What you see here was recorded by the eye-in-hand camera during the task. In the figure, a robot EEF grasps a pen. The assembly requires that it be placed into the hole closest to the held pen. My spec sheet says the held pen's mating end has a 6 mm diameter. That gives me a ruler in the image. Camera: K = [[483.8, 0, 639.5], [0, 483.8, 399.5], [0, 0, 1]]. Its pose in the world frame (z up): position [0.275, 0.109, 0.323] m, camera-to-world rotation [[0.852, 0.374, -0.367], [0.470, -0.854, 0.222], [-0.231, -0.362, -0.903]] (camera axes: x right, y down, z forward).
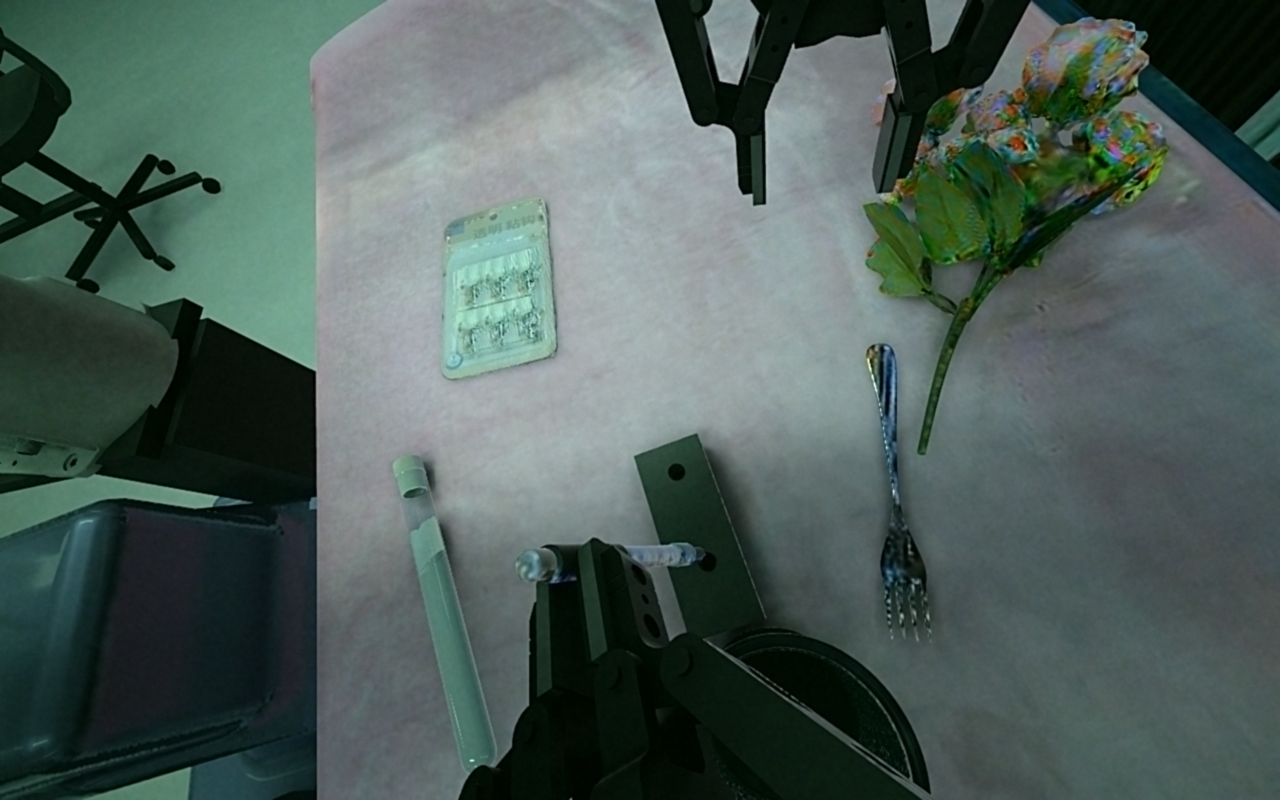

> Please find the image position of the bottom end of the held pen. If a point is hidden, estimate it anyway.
(699, 553)
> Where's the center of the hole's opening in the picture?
(706, 561)
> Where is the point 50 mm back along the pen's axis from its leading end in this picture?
(661, 555)
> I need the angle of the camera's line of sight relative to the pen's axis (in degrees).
19°
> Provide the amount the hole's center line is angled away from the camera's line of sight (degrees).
7°
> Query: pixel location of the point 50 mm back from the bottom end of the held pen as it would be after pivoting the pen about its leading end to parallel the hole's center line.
(685, 544)
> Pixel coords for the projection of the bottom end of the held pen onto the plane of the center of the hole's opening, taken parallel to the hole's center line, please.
(706, 557)
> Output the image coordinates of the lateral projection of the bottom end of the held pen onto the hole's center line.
(700, 558)
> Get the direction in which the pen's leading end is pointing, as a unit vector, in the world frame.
[0.15, 0.18, -0.97]
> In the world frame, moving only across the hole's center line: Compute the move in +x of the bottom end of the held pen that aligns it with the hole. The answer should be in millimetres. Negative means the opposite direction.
1
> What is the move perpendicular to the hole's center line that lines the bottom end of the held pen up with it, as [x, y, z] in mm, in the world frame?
[1.5, -2.0, 0.0]
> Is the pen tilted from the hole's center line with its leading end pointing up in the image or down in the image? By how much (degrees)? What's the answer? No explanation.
up, 5°
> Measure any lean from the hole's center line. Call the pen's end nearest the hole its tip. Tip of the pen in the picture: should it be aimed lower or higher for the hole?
lower
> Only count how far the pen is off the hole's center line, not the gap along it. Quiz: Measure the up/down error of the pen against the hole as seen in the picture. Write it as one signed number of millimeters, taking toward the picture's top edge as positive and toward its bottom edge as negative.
+2 mm
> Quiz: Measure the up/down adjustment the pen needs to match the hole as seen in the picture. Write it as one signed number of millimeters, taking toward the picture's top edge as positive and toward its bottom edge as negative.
-2 mm
